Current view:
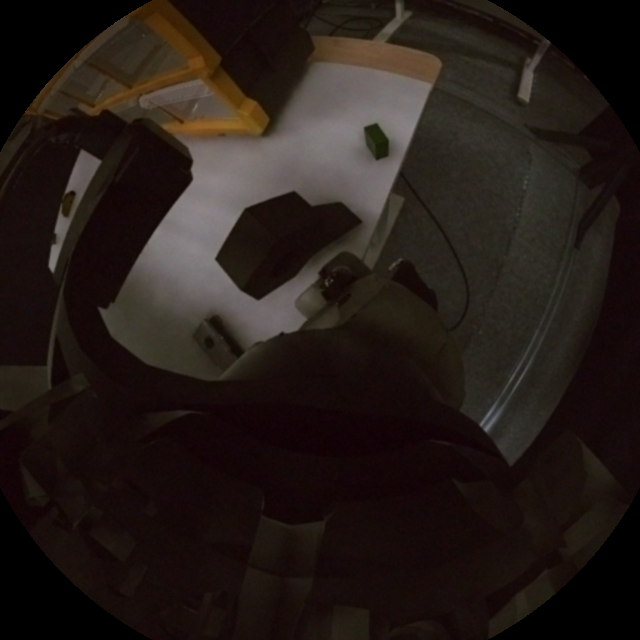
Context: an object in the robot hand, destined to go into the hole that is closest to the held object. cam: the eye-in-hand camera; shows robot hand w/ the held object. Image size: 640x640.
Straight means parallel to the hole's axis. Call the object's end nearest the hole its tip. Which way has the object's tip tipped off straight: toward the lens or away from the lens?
Toward the lens, by 13°.
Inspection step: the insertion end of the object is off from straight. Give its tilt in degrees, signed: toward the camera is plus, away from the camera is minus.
13°
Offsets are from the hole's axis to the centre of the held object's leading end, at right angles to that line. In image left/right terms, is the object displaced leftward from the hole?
Yes
